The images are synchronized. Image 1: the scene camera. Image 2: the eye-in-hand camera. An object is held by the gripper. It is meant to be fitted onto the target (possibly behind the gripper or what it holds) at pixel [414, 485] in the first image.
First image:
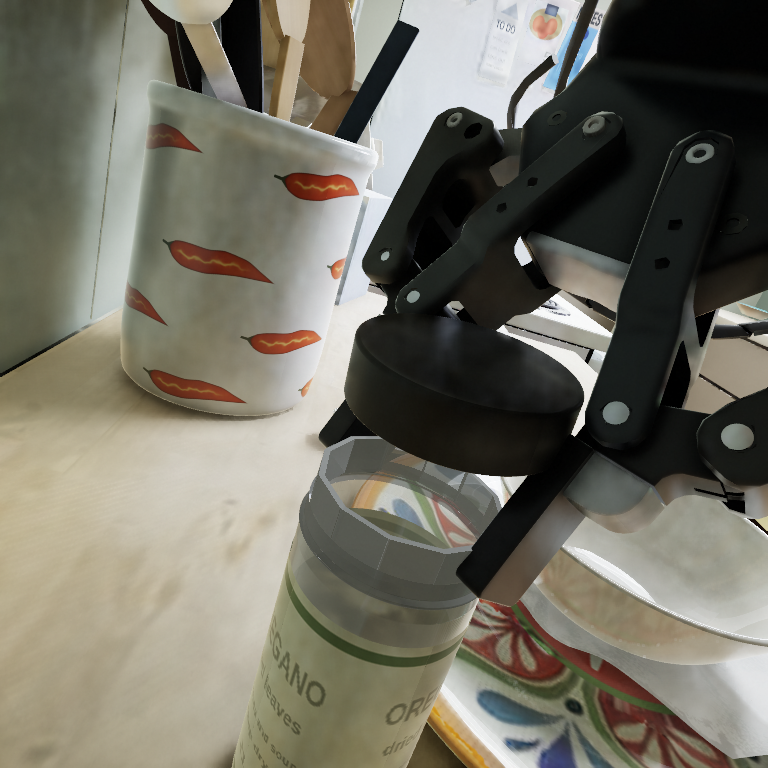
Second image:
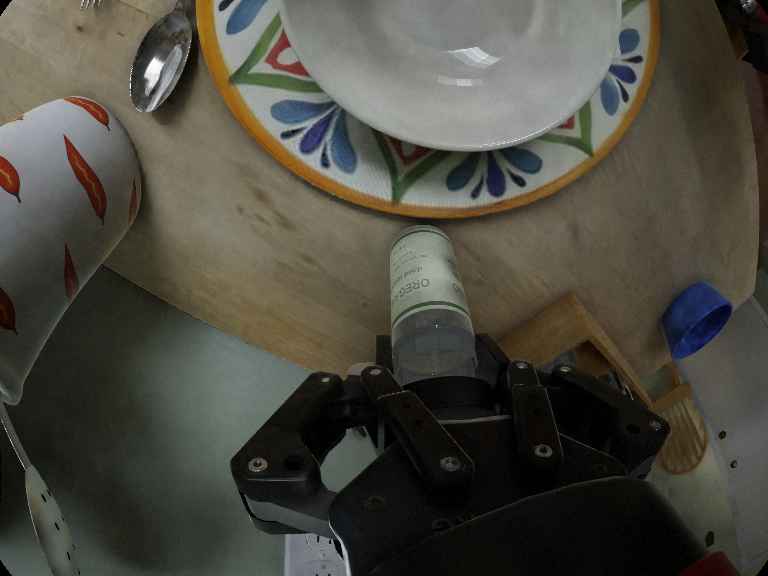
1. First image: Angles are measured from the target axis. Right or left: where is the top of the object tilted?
left

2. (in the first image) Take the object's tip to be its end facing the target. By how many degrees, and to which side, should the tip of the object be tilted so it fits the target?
3.0° to the left

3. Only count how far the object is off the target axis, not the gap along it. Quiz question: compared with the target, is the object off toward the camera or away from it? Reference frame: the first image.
Away from it

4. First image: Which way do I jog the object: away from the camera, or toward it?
toward

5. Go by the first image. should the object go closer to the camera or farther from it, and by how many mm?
closer to the camera, 5.6 mm

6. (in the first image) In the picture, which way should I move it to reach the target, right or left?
left

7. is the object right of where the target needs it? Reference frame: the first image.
yes

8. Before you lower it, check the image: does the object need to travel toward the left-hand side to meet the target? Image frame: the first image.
Yes

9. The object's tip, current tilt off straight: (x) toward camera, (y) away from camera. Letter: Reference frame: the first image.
y

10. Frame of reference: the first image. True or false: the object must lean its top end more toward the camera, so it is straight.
False

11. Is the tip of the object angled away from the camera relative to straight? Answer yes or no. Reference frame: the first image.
yes
